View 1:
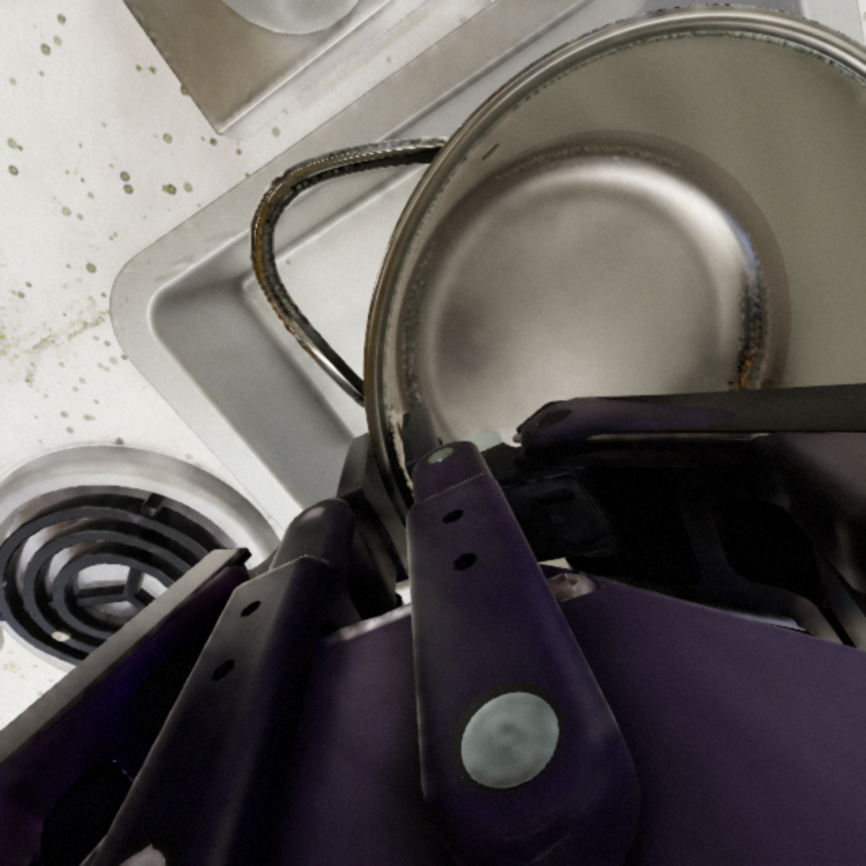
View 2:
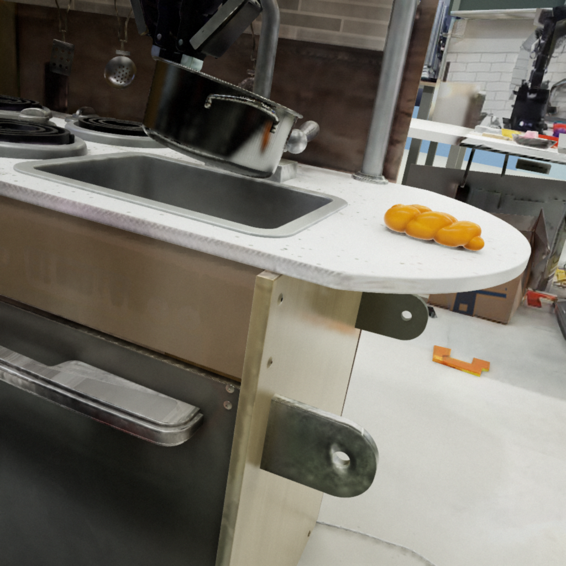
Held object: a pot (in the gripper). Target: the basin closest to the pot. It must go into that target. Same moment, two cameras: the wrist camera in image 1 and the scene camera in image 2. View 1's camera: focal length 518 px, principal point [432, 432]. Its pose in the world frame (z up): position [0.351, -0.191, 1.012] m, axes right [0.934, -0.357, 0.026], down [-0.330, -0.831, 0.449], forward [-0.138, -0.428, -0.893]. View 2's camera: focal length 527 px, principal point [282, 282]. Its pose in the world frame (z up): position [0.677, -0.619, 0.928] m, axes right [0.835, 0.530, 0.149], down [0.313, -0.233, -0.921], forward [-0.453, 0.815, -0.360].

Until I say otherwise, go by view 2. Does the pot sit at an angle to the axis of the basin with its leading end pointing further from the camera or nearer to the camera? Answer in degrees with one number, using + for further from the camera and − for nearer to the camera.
-3
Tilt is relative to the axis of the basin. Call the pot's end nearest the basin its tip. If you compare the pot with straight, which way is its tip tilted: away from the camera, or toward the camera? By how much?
Toward the camera, 3 degrees
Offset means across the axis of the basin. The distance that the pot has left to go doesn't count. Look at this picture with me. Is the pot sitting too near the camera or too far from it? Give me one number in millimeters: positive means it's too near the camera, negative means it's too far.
+9.1 mm
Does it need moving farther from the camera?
Yes.
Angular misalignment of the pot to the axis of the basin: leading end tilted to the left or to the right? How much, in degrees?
left, 13 degrees
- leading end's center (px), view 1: [578, 350]
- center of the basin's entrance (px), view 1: [521, 341]
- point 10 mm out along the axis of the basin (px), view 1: [526, 349]
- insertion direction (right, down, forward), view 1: [-0.03, -0.45, 0.89]
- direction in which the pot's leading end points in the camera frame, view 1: [-0.08, -0.24, 0.97]
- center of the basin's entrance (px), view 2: [192, 183]
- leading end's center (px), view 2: [207, 157]
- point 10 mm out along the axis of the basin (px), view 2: [193, 172]
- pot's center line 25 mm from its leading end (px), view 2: [216, 129]
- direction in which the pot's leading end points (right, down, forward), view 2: [-0.35, 0.90, 0.26]
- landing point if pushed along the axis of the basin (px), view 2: [204, 187]
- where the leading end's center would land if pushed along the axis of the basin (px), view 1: [558, 328]
